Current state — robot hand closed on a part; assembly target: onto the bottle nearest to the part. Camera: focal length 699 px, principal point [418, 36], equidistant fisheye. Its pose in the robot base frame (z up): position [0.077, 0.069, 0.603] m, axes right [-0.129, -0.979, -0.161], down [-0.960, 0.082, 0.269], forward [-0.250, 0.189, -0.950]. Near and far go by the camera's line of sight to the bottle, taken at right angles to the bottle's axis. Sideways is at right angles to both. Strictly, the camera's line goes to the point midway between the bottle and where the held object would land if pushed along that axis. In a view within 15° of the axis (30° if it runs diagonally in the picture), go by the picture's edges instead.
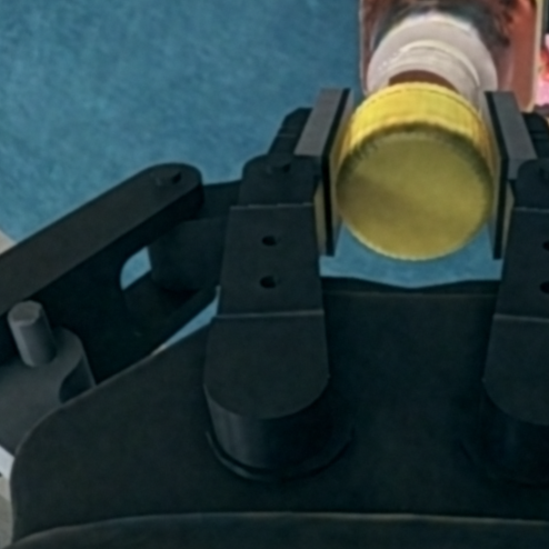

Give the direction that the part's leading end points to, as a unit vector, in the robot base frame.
[0.09, 0.14, -0.99]
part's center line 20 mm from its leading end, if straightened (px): [399, 189]
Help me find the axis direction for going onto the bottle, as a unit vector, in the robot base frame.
[0.00, 0.00, -1.00]
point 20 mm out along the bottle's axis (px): [403, 150]
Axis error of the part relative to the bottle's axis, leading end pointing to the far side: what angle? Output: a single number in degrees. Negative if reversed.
-1.1
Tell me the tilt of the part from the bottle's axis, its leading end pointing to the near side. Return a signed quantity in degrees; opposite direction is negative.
1.1
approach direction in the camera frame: [0.16, -0.27, 0.95]
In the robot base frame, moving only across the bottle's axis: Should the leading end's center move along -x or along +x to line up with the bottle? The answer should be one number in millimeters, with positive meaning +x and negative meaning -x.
2.5
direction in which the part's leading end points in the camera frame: [0.01, -0.34, 0.94]
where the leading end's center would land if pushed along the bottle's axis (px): [425, 123]
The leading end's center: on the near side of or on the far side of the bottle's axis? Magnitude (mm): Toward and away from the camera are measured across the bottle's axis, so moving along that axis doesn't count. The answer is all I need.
far side, 1.6 mm
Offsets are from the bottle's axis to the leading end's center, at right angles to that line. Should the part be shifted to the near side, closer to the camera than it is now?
Yes
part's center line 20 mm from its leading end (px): [414, 197]
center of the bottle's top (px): [419, 113]
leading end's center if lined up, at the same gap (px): [409, 136]
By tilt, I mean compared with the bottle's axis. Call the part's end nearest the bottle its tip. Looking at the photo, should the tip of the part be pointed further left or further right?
It should be pointed further right.
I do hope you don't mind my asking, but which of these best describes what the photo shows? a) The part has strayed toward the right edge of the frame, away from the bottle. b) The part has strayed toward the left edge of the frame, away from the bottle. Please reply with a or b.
a
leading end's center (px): [416, 146]
